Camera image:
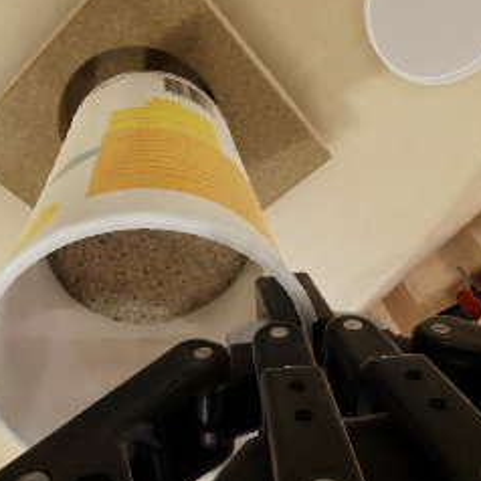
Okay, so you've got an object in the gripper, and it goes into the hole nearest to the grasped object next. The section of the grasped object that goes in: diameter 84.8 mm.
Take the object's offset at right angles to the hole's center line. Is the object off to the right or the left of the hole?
It's off to the right.
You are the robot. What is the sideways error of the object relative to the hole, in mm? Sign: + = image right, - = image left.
+5.9 mm
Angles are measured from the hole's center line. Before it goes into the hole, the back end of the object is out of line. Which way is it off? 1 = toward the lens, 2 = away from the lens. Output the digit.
1
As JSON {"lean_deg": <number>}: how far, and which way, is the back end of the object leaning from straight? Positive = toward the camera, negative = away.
{"lean_deg": 7.8}
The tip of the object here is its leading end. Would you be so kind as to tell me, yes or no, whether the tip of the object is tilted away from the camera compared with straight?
Yes
